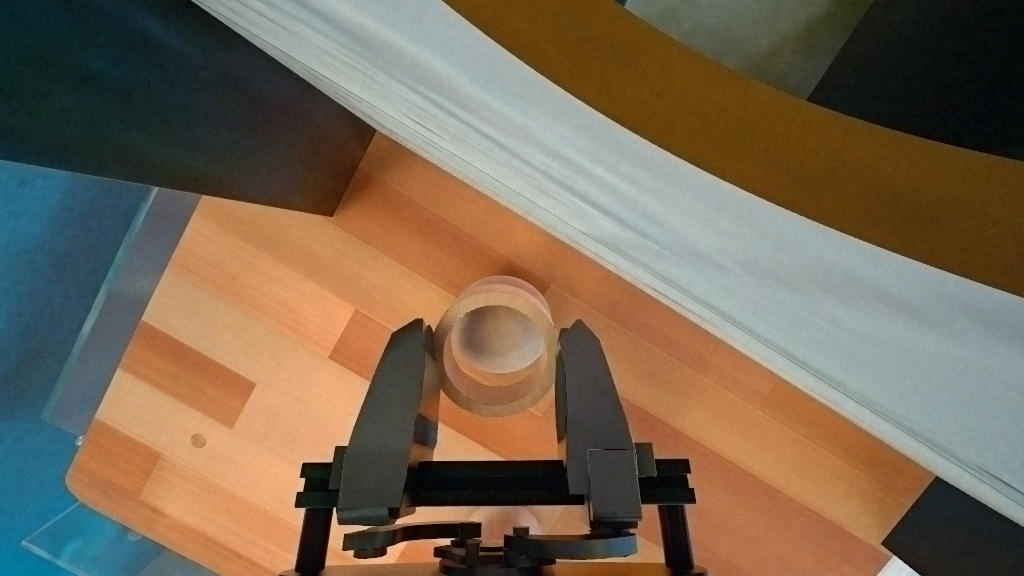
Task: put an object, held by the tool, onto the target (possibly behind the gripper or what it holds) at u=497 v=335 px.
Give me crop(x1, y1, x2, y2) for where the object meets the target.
crop(410, 250, 600, 440)
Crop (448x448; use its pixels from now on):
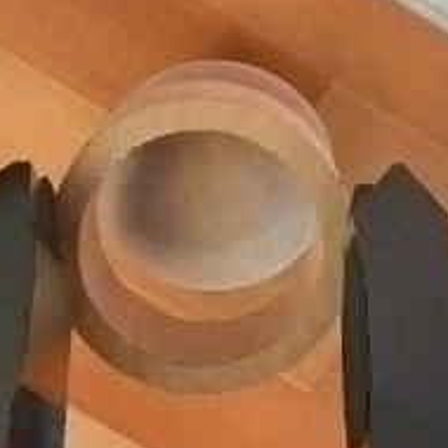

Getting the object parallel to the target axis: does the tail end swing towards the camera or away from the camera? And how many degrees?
0 deg

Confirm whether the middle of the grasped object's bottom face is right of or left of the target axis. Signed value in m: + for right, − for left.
0.0002
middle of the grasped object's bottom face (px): (206, 217)
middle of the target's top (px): (206, 202)
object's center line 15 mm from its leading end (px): (201, 249)
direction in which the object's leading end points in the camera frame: [0.01, -0.15, 0.99]
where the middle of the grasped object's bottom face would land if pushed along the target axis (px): (208, 201)
